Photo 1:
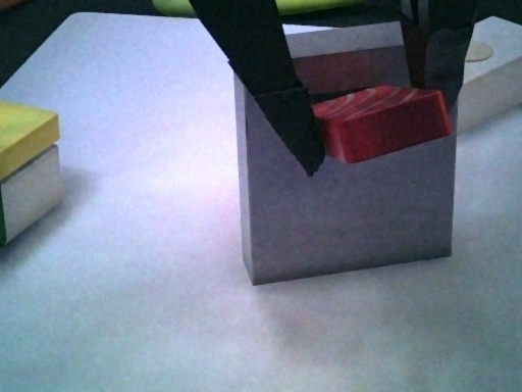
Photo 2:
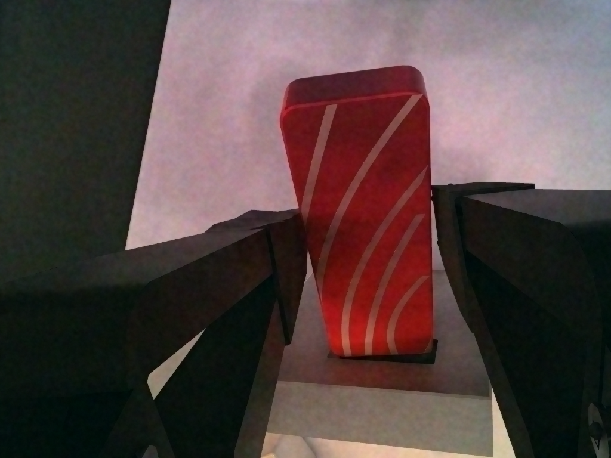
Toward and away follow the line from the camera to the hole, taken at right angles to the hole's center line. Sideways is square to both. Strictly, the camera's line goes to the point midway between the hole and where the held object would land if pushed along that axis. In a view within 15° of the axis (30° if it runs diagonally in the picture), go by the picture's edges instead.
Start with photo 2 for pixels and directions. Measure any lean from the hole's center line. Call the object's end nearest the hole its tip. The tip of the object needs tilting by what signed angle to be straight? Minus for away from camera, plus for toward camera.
+24°
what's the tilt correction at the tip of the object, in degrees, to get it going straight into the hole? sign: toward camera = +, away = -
+24°
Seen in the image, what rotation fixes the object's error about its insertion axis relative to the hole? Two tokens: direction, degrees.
clockwise 10
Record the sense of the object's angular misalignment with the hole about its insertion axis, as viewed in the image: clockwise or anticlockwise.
anticlockwise
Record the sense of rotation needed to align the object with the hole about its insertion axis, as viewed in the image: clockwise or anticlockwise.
clockwise
